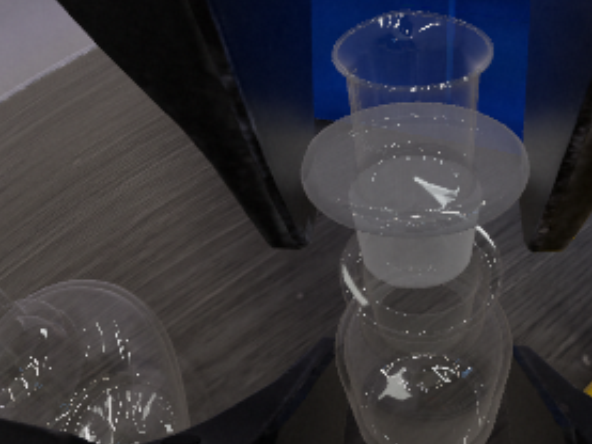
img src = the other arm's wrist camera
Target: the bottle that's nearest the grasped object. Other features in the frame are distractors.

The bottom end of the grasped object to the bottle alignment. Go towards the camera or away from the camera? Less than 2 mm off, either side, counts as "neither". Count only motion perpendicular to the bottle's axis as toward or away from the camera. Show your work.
Lower end at [416, 249], bottle at [420, 263]
Gap along the axis ≈ 4.0 mm
Pushed straight in, it lands at [417, 261]
Its miss has a component of 1.9 px away from the camera
Scale that way ≈ 3.96 px/mm
Offset = 1.9 / 3.96 = 0.5 mm
Final answer: neither
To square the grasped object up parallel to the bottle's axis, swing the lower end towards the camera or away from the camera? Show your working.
If it were straight, the grasped object would be seen about 39° from end-on
It's seen about 49° from end-on
Its upper end leans 49 - 39 = 10° away from the camera, so its lower end points towards the camera
Final answer: away
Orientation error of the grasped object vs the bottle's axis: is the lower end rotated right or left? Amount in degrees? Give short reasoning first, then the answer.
Lower end at [416, 249]
20 mm back along its center line: [414, 161]
If it were straight, that would be at [414, 172]
The difference has a component of 0.9 px right
At about 5.98 px/mm, that's 0.9 / 5.98 = 0.2 mm
Its upper end leans asin(0.2 / 20) = 1° that way, so its lower end points left
Final answer: left, 1°
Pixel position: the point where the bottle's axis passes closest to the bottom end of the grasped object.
[420, 250]
